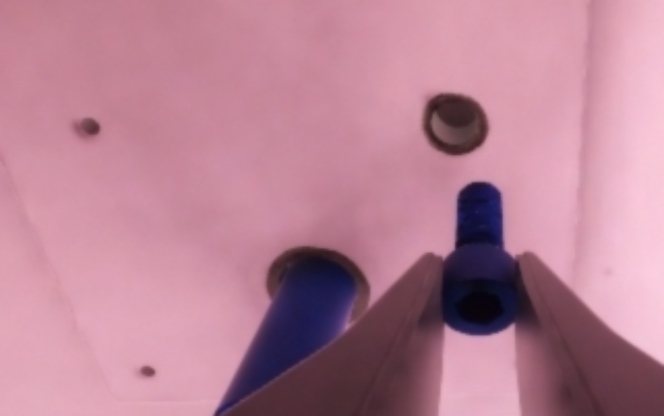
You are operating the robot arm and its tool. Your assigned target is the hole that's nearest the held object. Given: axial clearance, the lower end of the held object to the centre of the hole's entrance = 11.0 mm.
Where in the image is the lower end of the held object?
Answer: [479, 198]
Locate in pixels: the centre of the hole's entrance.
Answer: [454, 124]
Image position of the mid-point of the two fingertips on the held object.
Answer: [474, 271]
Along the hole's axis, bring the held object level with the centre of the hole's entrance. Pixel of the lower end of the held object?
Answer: [480, 172]
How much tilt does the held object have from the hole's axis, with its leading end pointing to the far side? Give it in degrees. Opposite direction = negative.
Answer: -8
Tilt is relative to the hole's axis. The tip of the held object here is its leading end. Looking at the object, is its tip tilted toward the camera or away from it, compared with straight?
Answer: toward
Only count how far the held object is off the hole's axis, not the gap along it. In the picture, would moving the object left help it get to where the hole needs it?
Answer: Yes
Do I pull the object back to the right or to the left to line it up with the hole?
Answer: left
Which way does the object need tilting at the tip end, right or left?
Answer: Right
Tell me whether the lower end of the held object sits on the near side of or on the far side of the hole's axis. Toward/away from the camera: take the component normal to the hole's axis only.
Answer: Far side
